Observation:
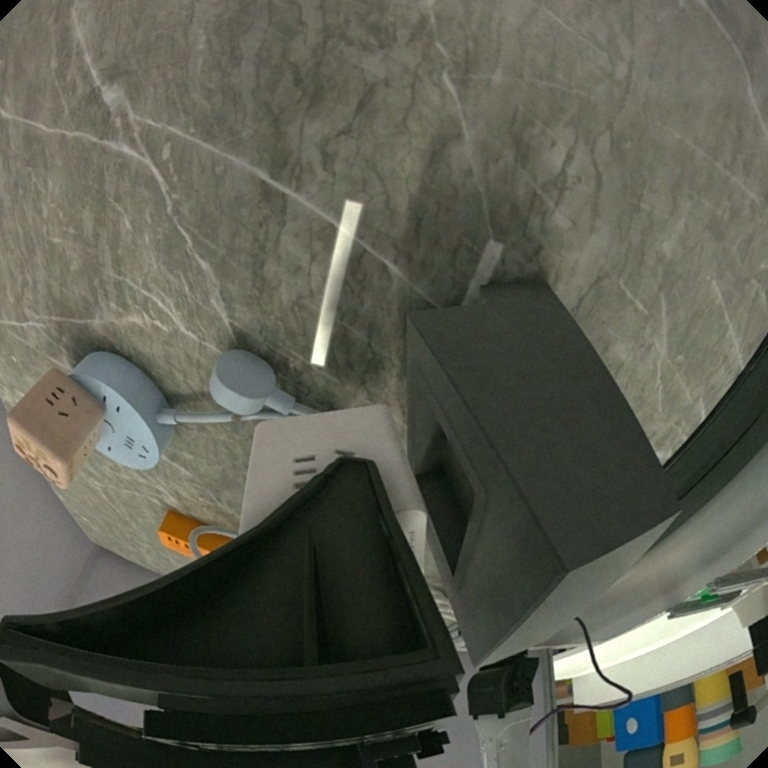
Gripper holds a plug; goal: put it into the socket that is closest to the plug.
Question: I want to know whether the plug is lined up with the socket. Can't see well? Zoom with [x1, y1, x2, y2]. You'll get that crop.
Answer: [220, 320, 640, 740]
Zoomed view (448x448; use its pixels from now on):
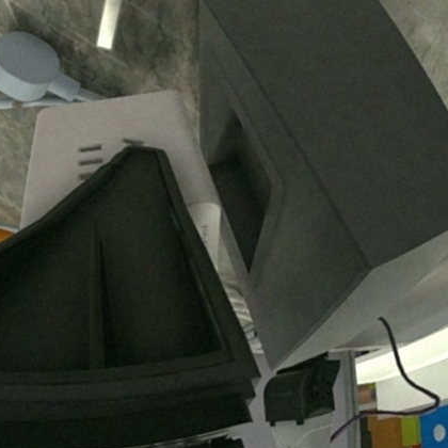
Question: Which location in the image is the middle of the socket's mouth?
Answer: [231, 173]
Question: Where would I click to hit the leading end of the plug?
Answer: [200, 190]
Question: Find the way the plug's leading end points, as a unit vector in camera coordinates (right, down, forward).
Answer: [0.98, -0.14, 0.12]
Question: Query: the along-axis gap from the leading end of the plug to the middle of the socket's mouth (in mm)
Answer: 11.8
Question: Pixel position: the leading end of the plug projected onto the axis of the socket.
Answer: [200, 180]
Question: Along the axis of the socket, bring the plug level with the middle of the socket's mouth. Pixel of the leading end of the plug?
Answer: [229, 183]
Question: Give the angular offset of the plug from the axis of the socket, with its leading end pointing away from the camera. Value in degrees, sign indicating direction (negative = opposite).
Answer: -1.4
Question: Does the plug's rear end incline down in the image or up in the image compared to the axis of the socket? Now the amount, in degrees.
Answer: 1.8° up
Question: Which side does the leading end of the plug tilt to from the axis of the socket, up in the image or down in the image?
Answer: Down
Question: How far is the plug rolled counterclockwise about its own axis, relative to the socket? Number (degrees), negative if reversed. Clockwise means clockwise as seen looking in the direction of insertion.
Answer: +4.7
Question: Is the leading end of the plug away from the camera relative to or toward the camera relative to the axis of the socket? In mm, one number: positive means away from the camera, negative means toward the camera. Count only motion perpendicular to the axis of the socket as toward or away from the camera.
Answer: +6.4
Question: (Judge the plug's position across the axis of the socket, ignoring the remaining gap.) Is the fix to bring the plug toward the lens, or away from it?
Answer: Toward the lens, 6.4 mm.
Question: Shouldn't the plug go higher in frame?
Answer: Yes
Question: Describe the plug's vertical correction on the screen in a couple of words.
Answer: Move it up
